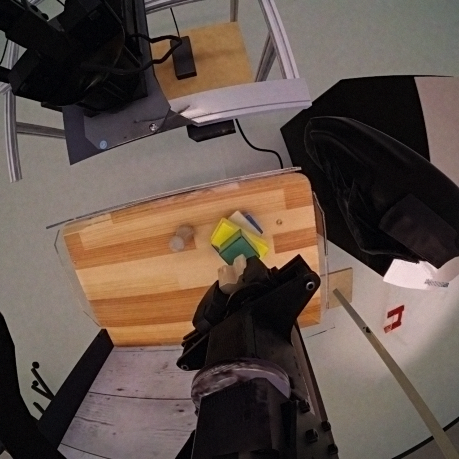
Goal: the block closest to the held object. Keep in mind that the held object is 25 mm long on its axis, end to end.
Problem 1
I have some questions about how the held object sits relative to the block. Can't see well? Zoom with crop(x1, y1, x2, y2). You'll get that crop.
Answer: crop(180, 200, 280, 300)
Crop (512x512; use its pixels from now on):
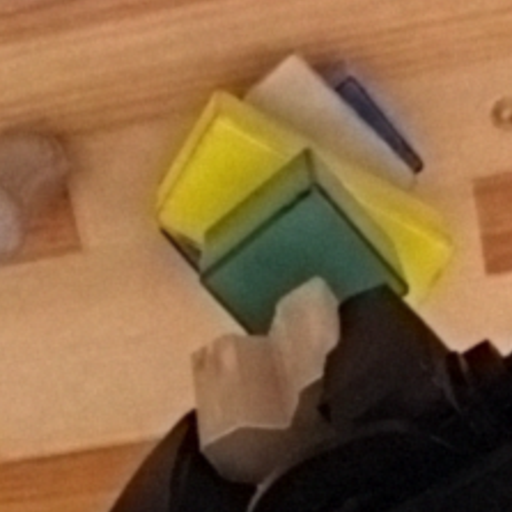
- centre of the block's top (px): (305, 287)
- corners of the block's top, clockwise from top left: (195, 281), (315, 181), (413, 292), (294, 386)
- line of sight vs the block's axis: 21°
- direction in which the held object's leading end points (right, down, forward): [-0.10, -0.38, 0.92]
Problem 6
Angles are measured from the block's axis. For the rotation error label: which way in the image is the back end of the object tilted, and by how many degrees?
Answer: Right, 5°
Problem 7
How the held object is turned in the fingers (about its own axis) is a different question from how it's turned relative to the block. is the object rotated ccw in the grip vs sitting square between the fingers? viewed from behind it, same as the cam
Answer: no
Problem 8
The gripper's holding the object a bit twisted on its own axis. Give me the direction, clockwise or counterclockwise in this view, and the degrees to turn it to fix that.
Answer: Counterclockwise, 8°
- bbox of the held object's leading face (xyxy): [185, 273, 397, 454]
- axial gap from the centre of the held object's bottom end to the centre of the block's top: 37 mm
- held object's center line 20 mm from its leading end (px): (311, 442)
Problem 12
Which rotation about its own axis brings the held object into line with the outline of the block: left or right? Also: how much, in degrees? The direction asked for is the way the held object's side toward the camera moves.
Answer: left, 8°
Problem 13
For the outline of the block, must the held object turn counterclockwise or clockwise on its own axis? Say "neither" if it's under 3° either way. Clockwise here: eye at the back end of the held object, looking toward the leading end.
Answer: counterclockwise
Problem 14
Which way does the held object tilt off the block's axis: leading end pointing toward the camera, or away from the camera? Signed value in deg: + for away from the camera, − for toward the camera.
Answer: -9
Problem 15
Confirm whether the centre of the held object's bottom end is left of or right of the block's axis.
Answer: left
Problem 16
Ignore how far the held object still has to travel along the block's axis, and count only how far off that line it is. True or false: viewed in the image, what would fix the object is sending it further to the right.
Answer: True
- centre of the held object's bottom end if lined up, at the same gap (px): (315, 367)
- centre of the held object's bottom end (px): (293, 368)
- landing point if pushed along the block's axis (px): (286, 287)
